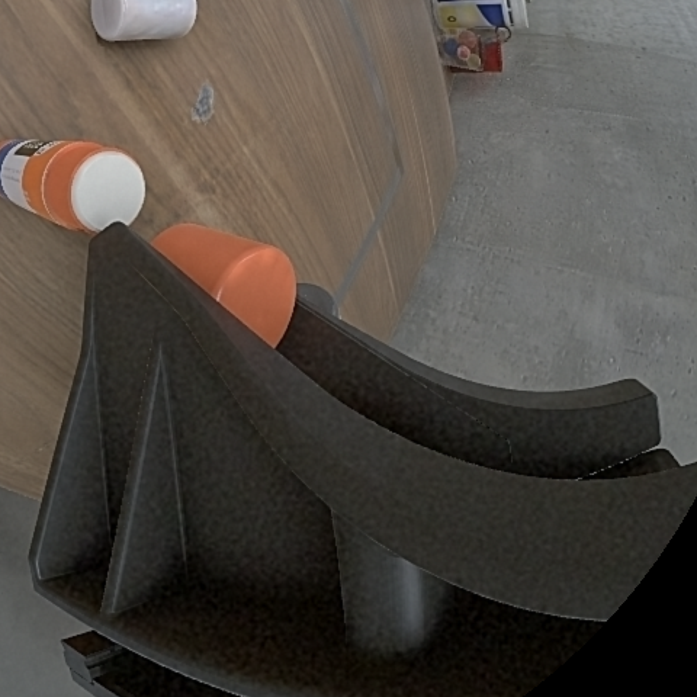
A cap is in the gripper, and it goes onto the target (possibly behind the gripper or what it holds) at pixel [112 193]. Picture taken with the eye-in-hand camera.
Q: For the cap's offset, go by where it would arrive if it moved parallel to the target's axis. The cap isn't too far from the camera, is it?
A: Yes, it is.
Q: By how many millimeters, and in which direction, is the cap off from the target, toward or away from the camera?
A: 9.2 mm away from the camera
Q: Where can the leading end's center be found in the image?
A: [179, 280]
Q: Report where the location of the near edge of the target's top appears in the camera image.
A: [77, 179]
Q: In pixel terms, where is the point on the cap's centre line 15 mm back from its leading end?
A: [225, 300]
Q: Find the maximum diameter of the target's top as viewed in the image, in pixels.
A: 84
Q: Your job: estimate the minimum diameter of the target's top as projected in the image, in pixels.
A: 71
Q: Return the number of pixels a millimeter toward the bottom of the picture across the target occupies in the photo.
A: 3.7
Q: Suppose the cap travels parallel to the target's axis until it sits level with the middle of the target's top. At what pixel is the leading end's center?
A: [120, 254]
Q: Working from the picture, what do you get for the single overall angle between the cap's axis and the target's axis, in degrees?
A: 0.3
